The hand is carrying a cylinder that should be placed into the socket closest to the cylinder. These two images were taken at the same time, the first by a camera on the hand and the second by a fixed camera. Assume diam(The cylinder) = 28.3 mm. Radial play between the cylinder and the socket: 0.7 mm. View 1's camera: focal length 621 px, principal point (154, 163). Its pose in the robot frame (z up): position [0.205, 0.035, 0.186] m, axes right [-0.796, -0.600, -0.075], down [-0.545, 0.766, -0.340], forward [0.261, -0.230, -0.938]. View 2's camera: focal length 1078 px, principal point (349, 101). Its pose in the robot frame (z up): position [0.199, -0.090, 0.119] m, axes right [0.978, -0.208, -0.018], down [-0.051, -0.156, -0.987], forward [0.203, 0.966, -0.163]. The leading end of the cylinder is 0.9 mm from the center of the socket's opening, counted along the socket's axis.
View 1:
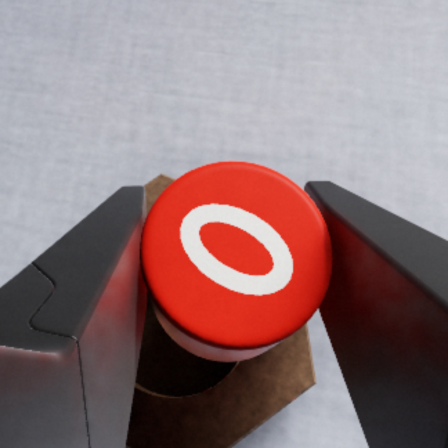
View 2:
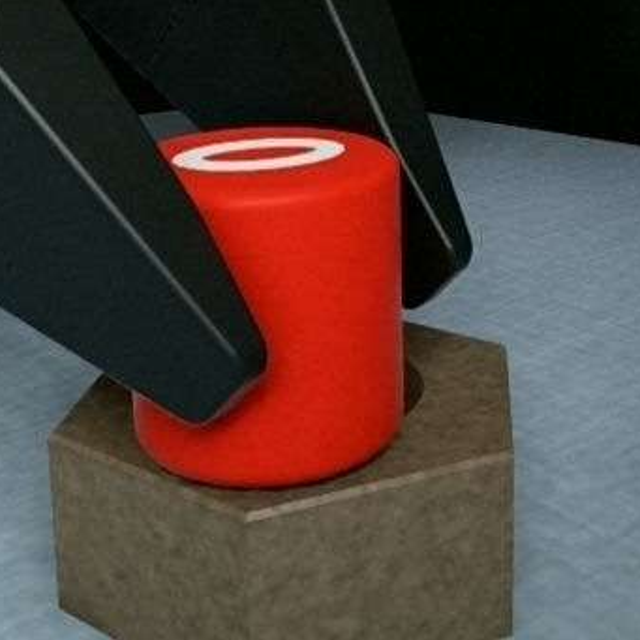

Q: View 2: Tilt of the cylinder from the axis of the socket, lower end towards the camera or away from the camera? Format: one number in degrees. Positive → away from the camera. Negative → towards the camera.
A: +2
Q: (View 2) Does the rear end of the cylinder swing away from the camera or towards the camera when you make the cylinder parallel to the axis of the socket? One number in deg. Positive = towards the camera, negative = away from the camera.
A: -2
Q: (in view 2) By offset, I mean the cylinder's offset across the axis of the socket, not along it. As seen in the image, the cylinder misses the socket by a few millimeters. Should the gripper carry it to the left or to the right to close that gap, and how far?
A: To the right, 3.1 mm
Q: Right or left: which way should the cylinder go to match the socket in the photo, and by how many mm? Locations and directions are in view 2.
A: Right, 3.1 mm
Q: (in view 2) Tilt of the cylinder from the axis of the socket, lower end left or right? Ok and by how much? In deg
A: 0°
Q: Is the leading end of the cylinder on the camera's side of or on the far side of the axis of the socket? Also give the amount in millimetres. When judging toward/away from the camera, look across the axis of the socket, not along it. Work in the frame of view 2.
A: camera's side, 10.7 mm
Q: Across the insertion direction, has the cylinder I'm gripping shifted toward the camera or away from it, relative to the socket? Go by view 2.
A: It has shifted toward the camera.
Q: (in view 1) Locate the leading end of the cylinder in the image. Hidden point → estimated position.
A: (224, 283)
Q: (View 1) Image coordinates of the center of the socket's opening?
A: (173, 314)
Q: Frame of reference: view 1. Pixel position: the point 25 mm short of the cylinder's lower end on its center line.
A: (233, 254)
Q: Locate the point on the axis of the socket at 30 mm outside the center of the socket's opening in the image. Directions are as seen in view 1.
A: (163, 290)
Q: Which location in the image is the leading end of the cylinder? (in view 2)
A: (270, 420)
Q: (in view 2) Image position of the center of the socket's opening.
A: (297, 384)
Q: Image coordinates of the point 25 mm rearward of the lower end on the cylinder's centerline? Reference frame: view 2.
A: (261, 195)
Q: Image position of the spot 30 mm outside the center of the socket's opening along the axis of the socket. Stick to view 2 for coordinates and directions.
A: (290, 133)
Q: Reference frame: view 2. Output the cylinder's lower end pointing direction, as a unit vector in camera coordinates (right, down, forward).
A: [0.02, 0.98, 0.20]
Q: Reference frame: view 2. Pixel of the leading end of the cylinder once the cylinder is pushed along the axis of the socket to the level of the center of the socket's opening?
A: (270, 427)
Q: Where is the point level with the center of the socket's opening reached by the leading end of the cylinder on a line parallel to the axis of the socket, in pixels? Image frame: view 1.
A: (223, 284)
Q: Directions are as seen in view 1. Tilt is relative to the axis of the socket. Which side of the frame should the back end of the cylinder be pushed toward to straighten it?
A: Left
